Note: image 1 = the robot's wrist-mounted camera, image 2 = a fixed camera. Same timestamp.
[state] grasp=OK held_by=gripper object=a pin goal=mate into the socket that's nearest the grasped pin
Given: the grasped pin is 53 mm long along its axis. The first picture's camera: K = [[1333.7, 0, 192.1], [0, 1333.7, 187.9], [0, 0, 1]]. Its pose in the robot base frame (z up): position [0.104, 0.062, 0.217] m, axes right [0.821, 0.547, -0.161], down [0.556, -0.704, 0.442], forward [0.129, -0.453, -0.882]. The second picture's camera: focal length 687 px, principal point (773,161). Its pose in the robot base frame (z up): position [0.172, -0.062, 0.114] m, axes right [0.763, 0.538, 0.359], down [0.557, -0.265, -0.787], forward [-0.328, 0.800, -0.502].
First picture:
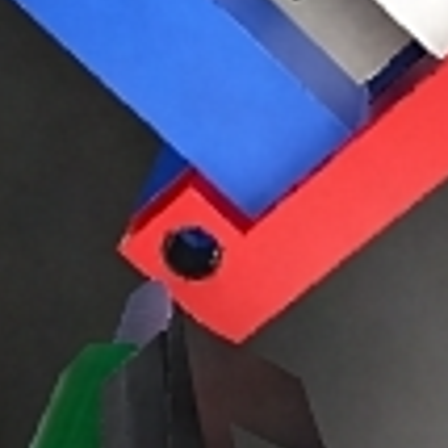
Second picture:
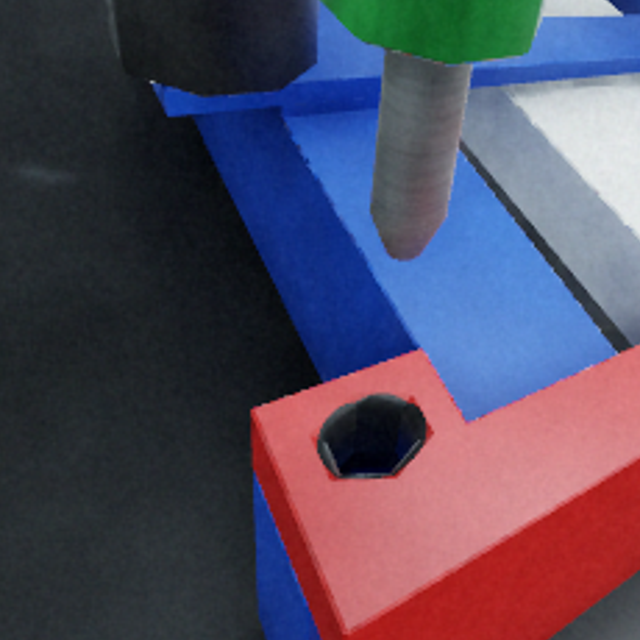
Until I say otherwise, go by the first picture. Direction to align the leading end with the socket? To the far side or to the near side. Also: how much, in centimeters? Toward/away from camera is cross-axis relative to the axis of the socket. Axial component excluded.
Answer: far side, 0.49 cm

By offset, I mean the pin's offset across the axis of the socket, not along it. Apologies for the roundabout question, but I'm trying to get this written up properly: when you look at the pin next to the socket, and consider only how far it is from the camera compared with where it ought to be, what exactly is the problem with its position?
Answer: It's too close to the camera

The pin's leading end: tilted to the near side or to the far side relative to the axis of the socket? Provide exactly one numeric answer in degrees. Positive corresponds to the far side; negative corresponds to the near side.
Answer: 0
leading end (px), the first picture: (157,286)
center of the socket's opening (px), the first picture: (191,253)
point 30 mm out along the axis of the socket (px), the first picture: (154,364)
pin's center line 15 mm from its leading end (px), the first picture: (136,347)
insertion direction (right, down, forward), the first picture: [0.16, -0.44, 0.88]
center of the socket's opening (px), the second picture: (374,434)
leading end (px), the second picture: (403,251)
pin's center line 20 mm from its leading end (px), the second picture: (429,63)
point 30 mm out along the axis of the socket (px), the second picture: (400,204)
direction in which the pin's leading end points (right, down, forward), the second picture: [-0.37, 0.78, 0.51]
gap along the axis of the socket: 1.95 cm
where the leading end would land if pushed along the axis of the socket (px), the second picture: (387,385)
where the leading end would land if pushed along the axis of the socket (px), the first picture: (181,220)

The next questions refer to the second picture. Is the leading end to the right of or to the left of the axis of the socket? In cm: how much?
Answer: right, 0.06 cm
